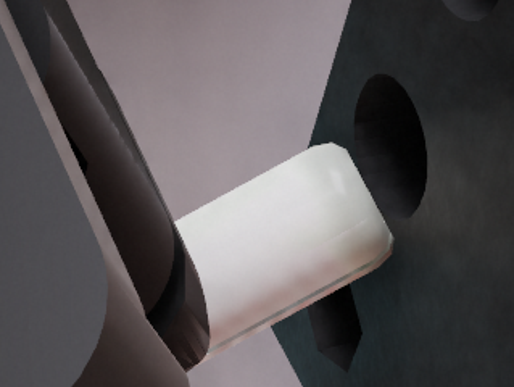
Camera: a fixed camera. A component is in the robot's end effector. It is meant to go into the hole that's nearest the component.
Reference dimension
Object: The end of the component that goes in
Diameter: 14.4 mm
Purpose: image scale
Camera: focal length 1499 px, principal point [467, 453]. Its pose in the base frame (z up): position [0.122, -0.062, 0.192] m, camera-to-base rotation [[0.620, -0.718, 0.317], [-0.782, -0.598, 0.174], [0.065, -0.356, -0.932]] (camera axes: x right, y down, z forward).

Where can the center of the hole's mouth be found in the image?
[389, 148]
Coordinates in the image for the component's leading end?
[370, 194]
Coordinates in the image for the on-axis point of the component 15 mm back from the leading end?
[248, 260]
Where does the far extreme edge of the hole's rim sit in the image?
[356, 154]
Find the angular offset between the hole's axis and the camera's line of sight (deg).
61.0°
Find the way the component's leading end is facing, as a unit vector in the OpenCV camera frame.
[0.88, -0.47, -0.03]
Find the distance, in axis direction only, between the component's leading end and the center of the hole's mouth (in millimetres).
3.1 mm
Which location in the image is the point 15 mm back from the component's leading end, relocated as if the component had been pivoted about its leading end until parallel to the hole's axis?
[243, 216]
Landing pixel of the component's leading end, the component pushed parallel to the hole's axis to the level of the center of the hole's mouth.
[395, 190]
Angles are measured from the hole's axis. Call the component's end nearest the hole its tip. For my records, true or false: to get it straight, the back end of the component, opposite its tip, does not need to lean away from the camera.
True
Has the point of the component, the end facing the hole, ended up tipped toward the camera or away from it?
Toward the camera
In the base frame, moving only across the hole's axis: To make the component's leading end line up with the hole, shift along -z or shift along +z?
+z
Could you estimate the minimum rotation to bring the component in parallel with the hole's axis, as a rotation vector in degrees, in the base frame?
[15, 30, -2]
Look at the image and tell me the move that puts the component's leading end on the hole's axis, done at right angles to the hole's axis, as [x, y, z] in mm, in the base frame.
[2.4, 2.9, 2.5]
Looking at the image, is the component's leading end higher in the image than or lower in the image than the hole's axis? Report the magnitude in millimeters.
Lower, 4.5 mm
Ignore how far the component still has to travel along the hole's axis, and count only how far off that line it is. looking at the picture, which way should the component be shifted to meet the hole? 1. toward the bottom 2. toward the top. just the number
2
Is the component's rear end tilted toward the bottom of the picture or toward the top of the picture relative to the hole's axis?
Down
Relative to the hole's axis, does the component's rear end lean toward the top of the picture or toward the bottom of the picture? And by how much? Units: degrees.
Down, 18.7°
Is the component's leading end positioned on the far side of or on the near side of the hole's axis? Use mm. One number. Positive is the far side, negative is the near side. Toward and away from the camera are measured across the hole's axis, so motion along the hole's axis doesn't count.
0.3
